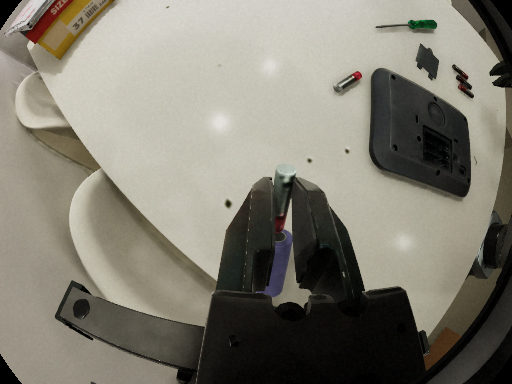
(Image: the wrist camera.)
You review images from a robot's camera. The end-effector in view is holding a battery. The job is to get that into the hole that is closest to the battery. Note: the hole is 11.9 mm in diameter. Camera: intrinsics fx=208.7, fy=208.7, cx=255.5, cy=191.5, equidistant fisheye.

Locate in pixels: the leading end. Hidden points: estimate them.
x=275, y=228
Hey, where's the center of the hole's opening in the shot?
x=275, y=235
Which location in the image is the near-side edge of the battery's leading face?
x=274, y=234
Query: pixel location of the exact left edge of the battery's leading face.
x=267, y=227
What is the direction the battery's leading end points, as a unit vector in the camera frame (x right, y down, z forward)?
[-0.06, 0.77, 0.64]
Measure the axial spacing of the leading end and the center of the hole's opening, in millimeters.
5.6 mm
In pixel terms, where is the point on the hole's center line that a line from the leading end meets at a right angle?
x=276, y=228
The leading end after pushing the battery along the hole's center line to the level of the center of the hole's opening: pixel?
x=274, y=235
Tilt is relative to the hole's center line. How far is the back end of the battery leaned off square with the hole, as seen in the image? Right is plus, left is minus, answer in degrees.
2°
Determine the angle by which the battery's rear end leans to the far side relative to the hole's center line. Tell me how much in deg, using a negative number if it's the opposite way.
-17
